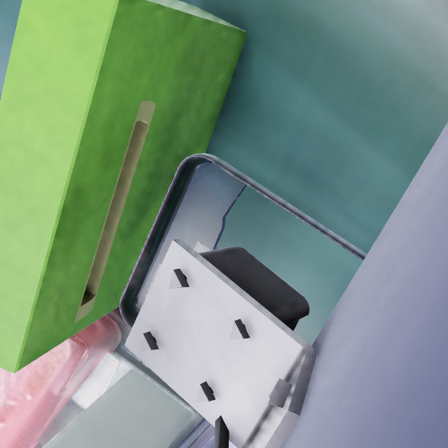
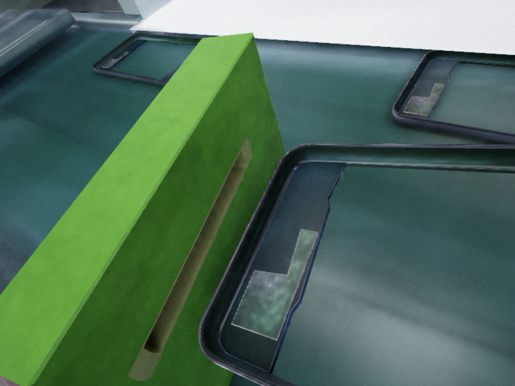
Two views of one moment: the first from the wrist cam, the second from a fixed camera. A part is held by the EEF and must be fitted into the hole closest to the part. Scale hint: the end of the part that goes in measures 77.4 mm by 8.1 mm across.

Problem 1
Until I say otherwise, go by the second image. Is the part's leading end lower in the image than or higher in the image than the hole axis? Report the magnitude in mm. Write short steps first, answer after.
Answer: Leading end at [250, 234], hole at [206, 237]
Gap along the axis ≈ 17.2 mm
Pushed straight in, it lands at [205, 227]
Its miss has a component of 10.2 px up in the image
Scale that way ≈ 2.9 px/mm
Offset = 10.2 / 2.9 = 3.5 mm
Answer: 3.5 mm higher

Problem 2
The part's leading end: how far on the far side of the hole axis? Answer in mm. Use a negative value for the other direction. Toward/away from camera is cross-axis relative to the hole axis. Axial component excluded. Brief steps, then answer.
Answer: The second image: leading end at [250, 234], hole at [206, 237]
The first image: leading end at [153, 233], hole at [113, 216]
Let g be the gap along the axis, d the offset away from the second image's camera, and s the offset downward in the second image
s ≈ -3.5 mm
In the second image it looks 13.9 mm out along the axis: 0.86 g + 0.52 d + 0.01 s = 13.9
In the first image it looks -0.7 mm across the axis (down is positive): -0.82 d + 0.58 s = -0.7
Solving: g = 17.2 mm, d = -1.6 mm
Answer: -1.6

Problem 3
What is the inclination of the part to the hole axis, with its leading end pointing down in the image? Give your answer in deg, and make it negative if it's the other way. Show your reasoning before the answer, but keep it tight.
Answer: Leading end at [250, 234]
50 mm back along its center line: [417, 264]
If it were straight, that would be at [419, 260]
The difference has a component of 4.8 px down in the image
At about 3.93 px/mm, that's 4.8 / 3.93 = 1.2 mm
Its back end leans asin(1.2 / 50) = 1° that way, so its leading end points up in the image
Answer: -1

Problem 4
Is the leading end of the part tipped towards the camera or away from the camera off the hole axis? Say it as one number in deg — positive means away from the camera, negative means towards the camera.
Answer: 9

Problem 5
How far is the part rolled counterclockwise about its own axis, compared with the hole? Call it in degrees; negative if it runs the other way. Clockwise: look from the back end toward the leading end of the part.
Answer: 1
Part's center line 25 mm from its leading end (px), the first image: [209, 269]
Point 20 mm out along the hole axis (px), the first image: [163, 239]
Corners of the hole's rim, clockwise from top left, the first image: [136, 121], [150, 120], [94, 298], [80, 306]
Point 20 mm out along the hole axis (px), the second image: [258, 246]
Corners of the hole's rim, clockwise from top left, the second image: [240, 150], [247, 165], [158, 357], [143, 348]
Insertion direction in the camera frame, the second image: [-0.91, -0.09, 0.40]
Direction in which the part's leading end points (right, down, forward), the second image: [-0.84, -0.09, 0.54]
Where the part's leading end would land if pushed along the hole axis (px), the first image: [110, 213]
